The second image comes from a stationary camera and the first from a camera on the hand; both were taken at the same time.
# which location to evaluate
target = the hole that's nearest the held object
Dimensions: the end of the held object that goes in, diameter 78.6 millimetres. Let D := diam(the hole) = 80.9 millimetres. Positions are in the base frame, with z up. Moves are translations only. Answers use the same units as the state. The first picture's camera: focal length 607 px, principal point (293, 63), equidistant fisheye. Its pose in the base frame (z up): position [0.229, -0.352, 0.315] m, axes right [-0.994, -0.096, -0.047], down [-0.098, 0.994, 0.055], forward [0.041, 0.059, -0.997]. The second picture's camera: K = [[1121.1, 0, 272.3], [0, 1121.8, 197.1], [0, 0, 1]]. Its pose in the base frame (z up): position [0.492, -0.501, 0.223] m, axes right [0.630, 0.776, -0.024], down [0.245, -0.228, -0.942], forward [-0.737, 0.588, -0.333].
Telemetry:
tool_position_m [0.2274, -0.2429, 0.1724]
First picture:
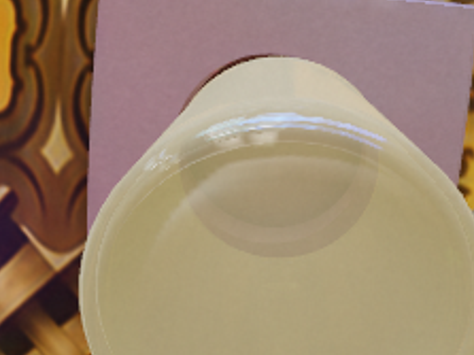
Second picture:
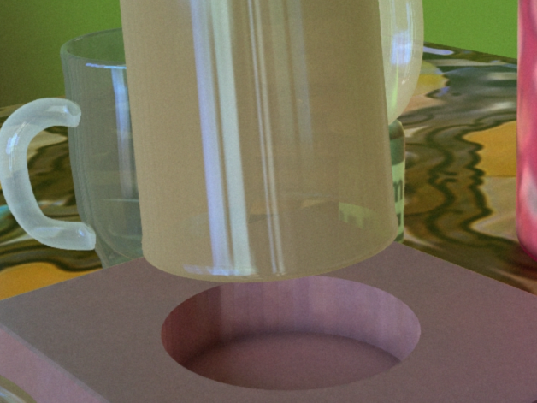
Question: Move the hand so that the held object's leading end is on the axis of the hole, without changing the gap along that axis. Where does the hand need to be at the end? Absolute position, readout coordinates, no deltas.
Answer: [0.2338, -0.2409, 0.1724]

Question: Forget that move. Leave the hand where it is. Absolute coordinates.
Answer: [0.2274, -0.2429, 0.1724]
